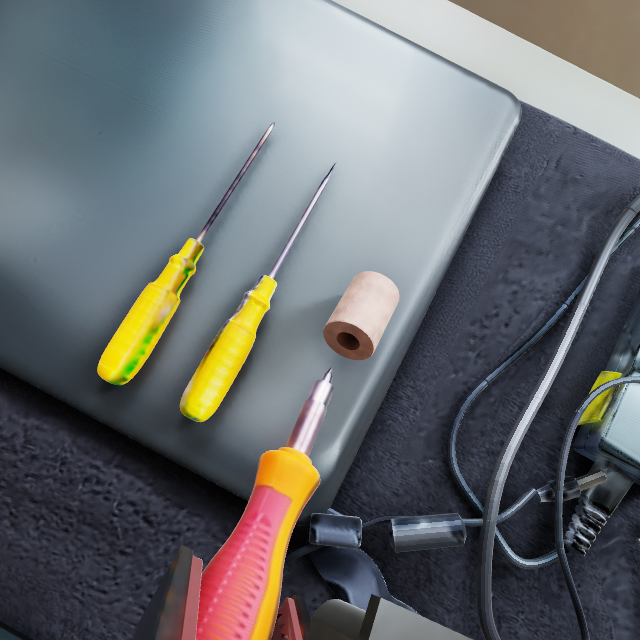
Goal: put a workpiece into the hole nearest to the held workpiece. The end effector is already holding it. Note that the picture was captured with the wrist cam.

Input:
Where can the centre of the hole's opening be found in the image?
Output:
(348, 341)

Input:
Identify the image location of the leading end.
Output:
(331, 368)

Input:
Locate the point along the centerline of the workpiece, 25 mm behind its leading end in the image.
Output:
(306, 429)

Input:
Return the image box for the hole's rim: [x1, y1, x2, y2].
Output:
[336, 332, 359, 350]

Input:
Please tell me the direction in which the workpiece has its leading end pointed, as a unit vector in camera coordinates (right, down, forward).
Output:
[0.33, -0.72, 0.60]

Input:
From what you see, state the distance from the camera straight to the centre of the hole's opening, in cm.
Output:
18.9 cm

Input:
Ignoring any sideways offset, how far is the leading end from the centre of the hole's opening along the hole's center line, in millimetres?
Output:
16.5 mm

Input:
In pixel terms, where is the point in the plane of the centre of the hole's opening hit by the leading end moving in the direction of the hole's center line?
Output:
(349, 335)

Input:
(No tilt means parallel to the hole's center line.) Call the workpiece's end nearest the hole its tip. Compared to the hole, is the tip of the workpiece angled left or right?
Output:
Left.

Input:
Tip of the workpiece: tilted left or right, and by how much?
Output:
Left by 5°

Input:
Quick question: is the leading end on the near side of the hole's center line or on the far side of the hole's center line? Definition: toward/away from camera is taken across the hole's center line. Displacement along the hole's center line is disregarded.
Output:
Near side

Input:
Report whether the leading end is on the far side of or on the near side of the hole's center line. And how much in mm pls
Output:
3.4 mm to the near side

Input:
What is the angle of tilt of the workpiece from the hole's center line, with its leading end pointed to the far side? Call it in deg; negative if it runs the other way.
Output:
-1
